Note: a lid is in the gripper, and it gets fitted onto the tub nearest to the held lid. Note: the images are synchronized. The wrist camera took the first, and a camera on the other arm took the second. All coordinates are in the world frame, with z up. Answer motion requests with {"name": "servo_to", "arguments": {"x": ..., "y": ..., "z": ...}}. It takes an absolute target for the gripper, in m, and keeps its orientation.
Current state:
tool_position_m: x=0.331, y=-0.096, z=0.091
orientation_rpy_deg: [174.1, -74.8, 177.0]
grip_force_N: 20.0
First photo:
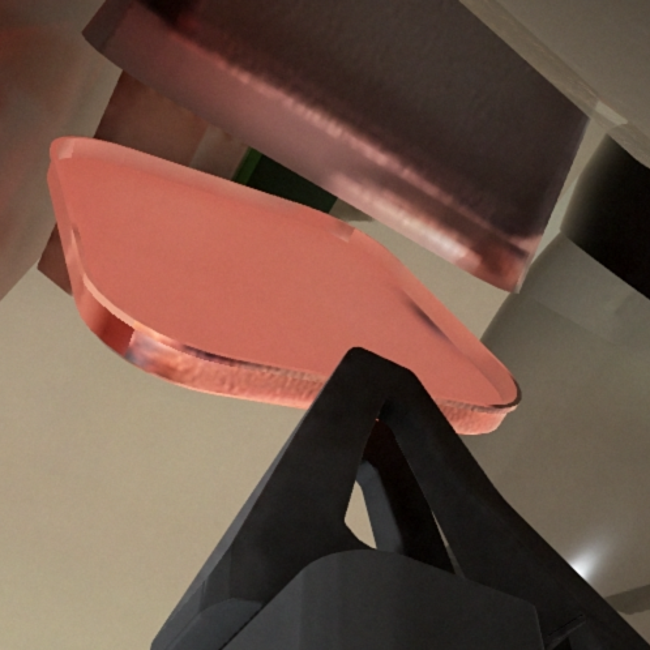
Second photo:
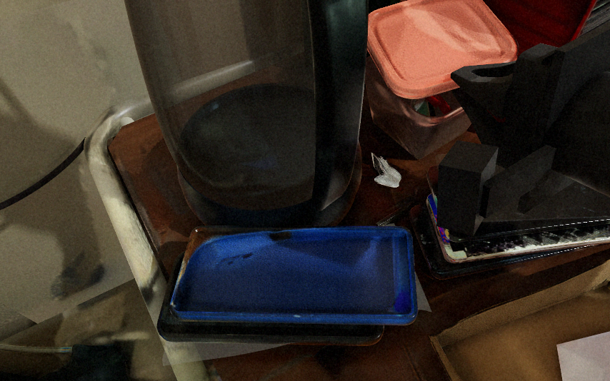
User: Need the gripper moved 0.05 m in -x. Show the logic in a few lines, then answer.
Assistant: Now at x=0.331, y=-0.096, z=0.091
Move by x=-0.050, y=0.000, z=0.000
x: 0.331 - 0.050 = 0.281
y: -0.096 + 0.000 = -0.096
z: 0.091 + 0.000 = 0.091
Final answer: {"name": "servo_to", "arguments": {"x": 0.281, "y": -0.096, "z": 0.091}}
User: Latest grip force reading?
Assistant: 20.0 N
